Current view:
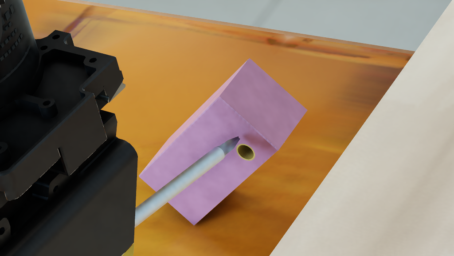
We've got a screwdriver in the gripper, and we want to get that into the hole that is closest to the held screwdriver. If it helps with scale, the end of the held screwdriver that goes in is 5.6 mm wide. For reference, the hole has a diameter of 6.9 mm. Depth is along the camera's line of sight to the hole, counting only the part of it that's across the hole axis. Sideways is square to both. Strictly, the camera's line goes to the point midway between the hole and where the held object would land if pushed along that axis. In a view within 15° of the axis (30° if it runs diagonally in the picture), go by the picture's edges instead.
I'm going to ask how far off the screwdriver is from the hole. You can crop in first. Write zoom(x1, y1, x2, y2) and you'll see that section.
zoom(200, 90, 300, 190)
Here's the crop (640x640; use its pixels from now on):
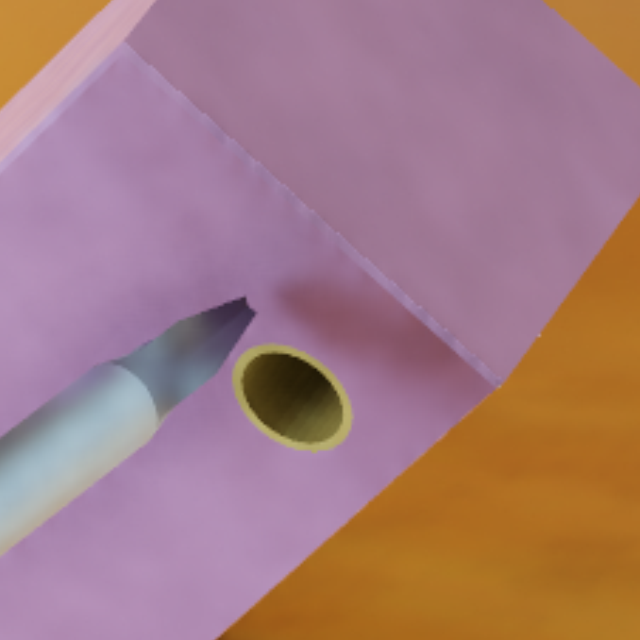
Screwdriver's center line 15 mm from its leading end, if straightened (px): (134, 454)
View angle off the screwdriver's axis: 47 deg
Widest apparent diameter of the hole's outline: 112 px
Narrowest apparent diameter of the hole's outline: 76 px
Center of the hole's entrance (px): (292, 398)
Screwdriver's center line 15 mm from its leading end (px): (100, 419)
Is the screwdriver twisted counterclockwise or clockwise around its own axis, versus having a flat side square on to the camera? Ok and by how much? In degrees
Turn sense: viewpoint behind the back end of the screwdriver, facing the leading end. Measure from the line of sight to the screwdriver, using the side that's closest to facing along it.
4 deg clockwise
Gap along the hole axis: 2.1 mm
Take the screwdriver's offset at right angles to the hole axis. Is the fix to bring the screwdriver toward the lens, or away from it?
Away from the lens, 6.2 mm.
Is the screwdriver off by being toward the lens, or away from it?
Toward the lens, 6.2 mm.
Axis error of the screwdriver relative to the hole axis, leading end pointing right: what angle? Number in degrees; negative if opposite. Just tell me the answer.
11
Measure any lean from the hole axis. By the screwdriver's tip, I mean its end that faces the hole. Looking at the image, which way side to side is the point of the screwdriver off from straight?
Right
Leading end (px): (245, 308)
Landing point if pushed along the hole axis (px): (260, 287)
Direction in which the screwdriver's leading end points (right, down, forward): [0.58, -0.44, 0.68]
